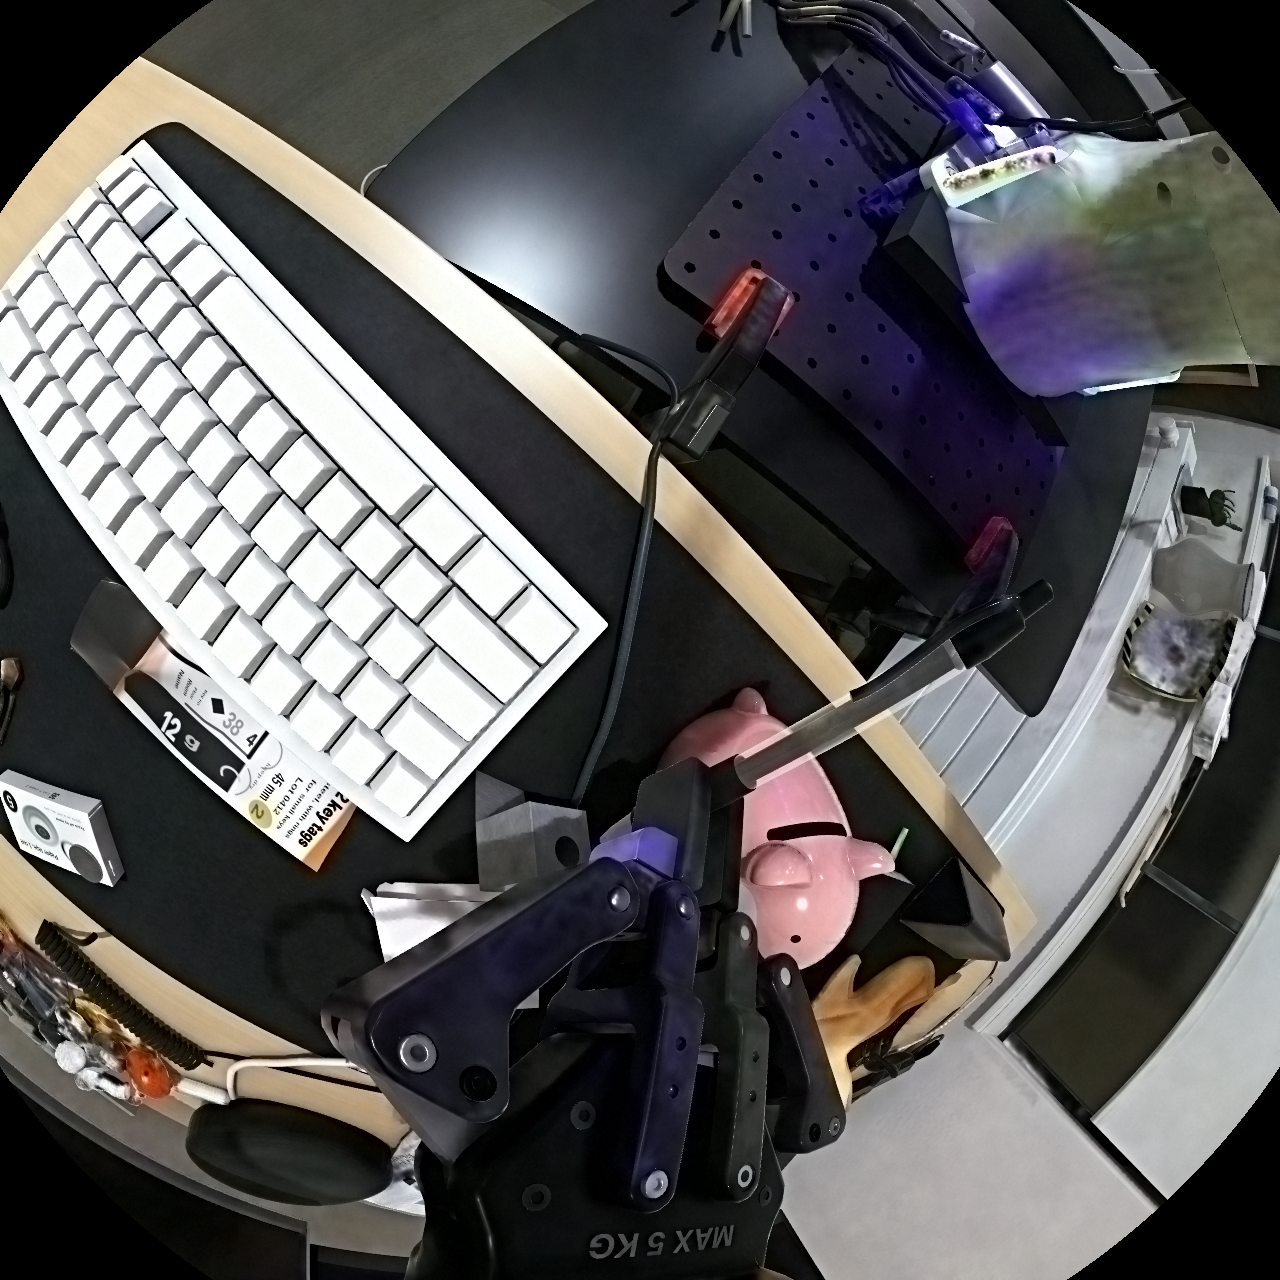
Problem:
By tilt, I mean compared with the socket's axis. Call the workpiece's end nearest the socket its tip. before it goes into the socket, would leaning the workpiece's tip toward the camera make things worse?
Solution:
no
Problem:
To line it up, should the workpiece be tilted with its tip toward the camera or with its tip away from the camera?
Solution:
Tilt it 2° with its tip toward the camera.
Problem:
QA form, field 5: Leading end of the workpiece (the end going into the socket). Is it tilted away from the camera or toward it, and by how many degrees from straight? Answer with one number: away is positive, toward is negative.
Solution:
2°
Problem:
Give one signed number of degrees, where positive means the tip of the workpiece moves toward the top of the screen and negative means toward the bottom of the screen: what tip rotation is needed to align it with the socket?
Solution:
5
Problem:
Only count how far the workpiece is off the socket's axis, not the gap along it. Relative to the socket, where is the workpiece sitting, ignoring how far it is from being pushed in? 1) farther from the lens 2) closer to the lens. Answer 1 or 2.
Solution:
1
